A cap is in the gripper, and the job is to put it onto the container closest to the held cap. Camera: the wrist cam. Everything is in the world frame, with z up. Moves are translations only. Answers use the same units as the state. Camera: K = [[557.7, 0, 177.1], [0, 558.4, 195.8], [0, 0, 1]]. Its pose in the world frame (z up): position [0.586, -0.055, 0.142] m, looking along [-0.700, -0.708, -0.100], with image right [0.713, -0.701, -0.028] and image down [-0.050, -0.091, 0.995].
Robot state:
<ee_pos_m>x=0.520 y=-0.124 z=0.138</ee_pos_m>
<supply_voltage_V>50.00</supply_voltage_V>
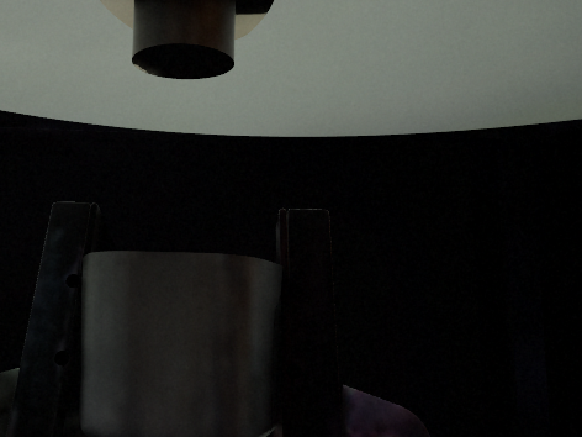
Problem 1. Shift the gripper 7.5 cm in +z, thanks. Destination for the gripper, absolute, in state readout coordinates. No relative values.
x=0.520 y=-0.124 z=0.213

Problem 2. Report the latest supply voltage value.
50.00 V

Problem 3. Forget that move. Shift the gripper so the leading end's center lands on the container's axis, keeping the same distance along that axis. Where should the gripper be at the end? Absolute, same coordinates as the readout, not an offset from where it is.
x=0.515 y=-0.127 z=0.138
